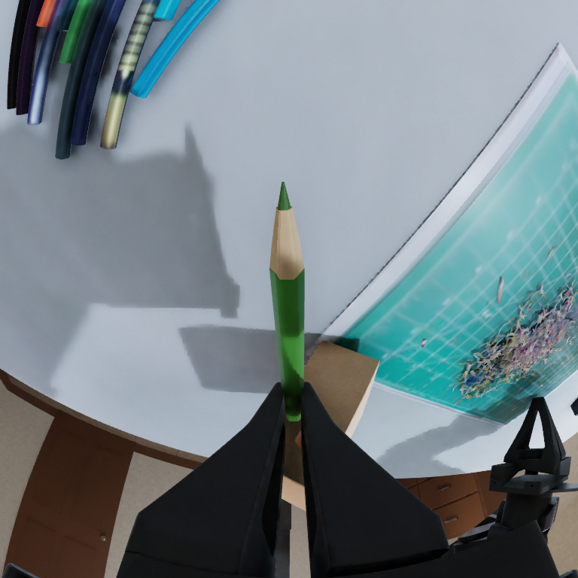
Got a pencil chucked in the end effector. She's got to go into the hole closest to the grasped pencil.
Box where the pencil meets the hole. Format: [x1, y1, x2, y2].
[230, 340, 350, 460]
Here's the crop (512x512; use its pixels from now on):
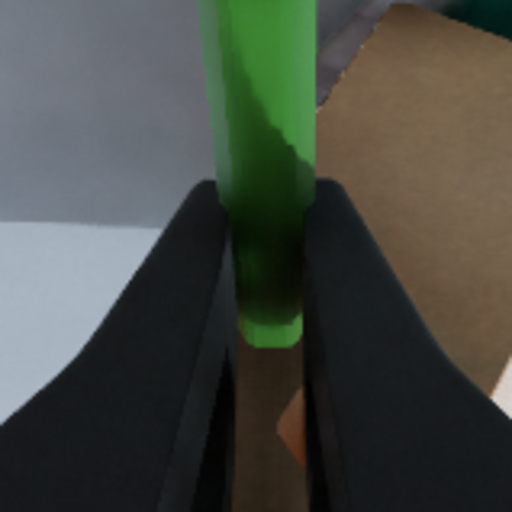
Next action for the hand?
Swing the pencil's rear end 4° farther from the camera, pivoting on its leading end. Move the pencil 5.9 mm right and 8.2 mm closer to the camera. Then push it straight in.
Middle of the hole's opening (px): [331, 426]
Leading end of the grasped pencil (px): [272, 316]
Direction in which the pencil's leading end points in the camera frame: [0.03, 0.76, 0.65]
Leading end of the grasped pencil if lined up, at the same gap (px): [333, 389]
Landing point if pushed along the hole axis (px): [273, 356]
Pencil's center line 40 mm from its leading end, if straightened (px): [261, 59]
